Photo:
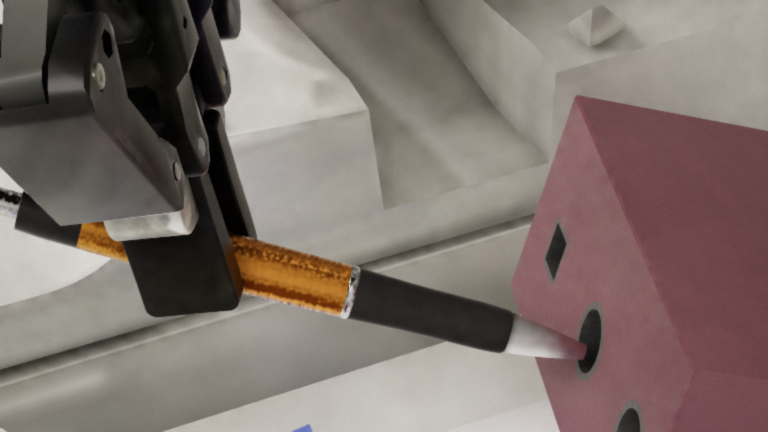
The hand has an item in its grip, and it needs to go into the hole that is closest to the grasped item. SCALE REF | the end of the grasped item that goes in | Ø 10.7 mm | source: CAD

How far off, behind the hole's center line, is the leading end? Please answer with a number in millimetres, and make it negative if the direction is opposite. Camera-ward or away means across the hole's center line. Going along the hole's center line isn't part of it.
-9.0
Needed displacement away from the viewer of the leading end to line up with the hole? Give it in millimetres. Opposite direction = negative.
9.0
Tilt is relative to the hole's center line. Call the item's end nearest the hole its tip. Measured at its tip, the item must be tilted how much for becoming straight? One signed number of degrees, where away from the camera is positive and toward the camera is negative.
+8.9°
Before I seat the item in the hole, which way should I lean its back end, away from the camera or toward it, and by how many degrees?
Toward the camera, by 8.9 degrees.
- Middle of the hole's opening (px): x=589, y=341
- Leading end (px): x=584, y=352
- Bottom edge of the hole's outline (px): x=584, y=373
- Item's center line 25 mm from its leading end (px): x=478, y=325
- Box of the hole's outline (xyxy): [577, 309, 601, 373]
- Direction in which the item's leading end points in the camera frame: [0.96, 0.25, 0.09]
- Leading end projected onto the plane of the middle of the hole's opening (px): x=600, y=355
